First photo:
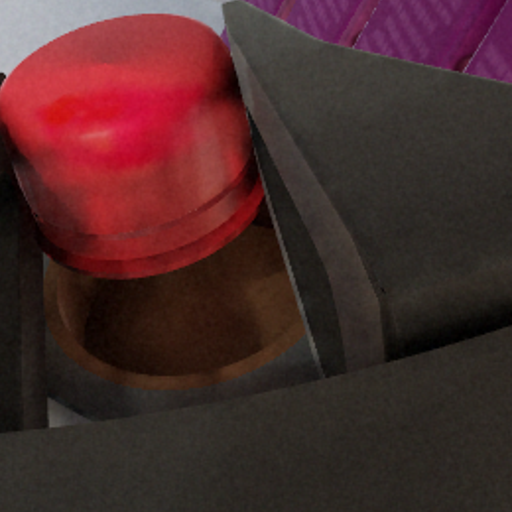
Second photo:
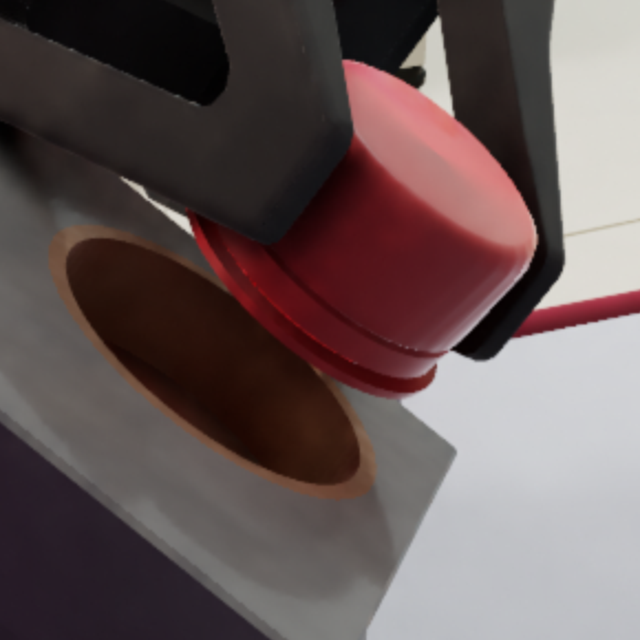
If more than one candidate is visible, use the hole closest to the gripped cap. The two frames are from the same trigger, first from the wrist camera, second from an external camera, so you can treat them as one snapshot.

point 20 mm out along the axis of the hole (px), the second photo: (327, 218)
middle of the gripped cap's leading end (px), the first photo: (150, 196)
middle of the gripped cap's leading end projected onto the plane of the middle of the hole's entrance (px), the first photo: (173, 257)
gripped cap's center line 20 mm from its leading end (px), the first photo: (109, 70)
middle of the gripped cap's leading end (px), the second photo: (306, 288)
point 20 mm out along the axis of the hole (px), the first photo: (152, 160)
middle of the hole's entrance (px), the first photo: (189, 263)
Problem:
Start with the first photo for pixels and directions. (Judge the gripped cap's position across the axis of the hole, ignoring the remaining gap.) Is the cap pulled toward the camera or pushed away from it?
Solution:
pushed
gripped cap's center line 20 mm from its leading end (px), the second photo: (428, 154)
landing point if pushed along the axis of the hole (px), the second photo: (236, 375)
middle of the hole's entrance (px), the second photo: (215, 358)
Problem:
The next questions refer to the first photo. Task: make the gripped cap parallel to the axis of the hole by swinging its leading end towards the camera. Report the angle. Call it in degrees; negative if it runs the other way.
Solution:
-5
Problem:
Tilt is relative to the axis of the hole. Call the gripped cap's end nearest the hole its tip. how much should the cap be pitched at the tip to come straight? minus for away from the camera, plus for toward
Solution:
-5°
